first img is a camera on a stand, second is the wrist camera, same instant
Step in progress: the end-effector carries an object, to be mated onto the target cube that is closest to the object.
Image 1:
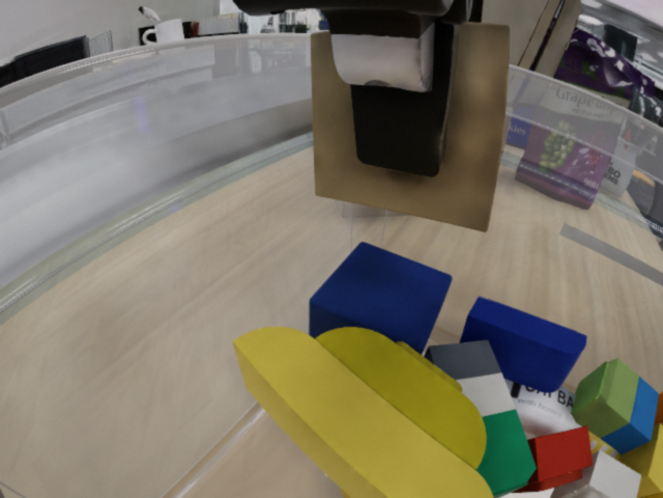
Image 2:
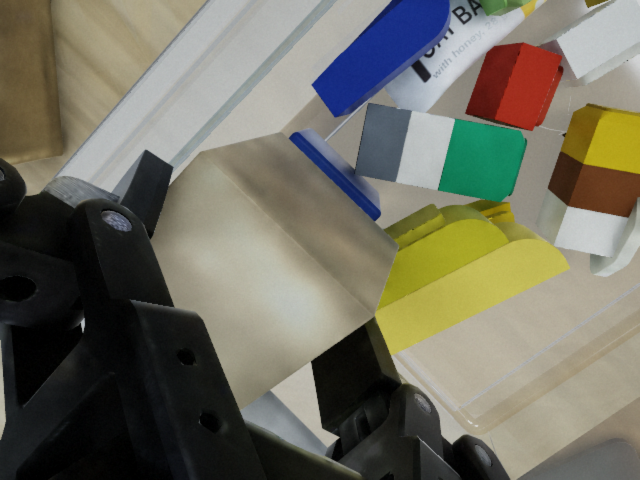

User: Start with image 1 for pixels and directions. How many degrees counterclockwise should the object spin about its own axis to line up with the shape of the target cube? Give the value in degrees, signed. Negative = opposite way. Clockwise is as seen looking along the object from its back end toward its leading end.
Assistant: 4
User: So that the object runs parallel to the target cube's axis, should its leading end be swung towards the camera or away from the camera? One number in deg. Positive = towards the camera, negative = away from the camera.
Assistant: -6
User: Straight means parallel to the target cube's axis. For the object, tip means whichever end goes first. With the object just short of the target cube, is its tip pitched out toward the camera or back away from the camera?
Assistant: Out toward the camera
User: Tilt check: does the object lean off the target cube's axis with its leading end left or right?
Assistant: right
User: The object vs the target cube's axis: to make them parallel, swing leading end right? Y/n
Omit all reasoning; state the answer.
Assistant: no
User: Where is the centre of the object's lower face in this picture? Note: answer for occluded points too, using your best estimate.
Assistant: (416, 185)
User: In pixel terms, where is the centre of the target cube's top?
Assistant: (387, 286)
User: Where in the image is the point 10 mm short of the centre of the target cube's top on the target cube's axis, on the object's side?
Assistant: (391, 269)
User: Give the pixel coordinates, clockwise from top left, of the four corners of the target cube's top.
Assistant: (361, 239), (454, 274), (422, 350), (307, 298)
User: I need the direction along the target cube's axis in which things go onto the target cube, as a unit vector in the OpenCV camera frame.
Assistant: [-0.06, 0.79, 0.61]
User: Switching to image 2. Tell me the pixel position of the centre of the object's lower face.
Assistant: (281, 240)
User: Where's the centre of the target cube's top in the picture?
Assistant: (299, 215)
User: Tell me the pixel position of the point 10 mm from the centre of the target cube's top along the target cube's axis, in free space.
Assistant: (295, 220)
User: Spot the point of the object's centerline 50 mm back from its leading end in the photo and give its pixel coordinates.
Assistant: (214, 308)
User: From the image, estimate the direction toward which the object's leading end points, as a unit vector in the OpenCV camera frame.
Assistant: [0.25, -0.32, 0.91]
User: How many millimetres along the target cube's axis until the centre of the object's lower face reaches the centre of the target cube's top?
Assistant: 49 mm
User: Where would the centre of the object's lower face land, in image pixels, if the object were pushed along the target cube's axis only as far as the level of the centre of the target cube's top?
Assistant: (302, 210)
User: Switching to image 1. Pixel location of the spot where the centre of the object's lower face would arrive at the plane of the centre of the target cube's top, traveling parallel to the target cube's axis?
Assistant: (393, 287)
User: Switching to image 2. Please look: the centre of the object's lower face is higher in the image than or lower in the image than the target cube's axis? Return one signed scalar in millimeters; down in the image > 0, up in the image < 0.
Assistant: -2
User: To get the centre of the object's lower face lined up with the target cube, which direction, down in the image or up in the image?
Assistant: down
